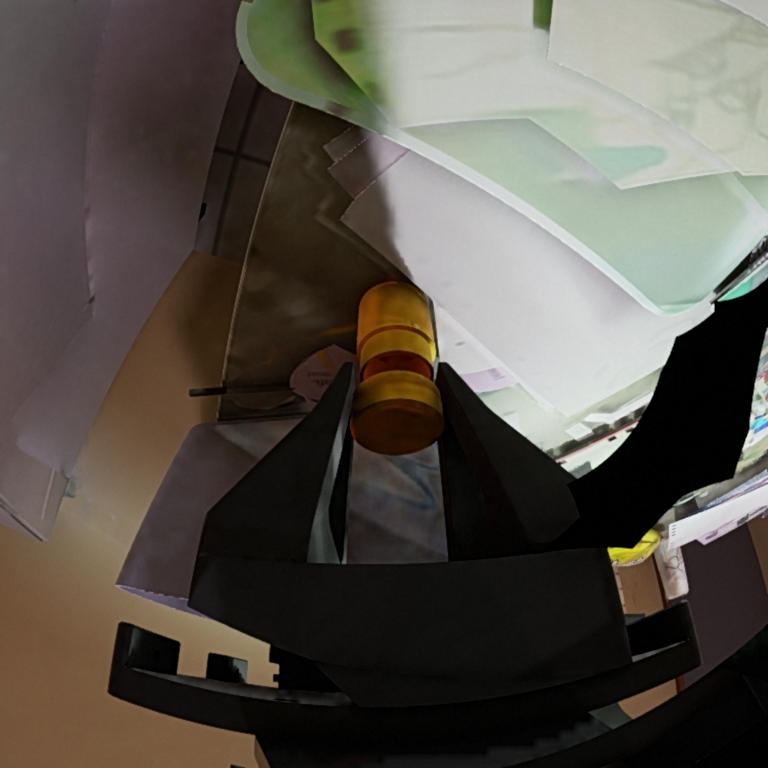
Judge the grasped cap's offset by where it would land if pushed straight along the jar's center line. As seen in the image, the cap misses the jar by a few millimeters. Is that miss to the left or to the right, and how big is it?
To the left, 0.7 mm
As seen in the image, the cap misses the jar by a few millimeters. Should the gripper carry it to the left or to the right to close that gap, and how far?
To the right, 0.7 mm
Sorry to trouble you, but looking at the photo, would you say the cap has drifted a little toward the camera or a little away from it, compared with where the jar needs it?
away
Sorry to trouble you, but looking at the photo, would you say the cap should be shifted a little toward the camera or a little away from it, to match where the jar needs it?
toward
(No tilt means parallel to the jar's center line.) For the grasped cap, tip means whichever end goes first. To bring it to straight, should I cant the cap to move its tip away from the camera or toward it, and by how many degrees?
Tip toward the camera, 4°
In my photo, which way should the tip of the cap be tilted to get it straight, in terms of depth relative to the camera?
Toward the camera
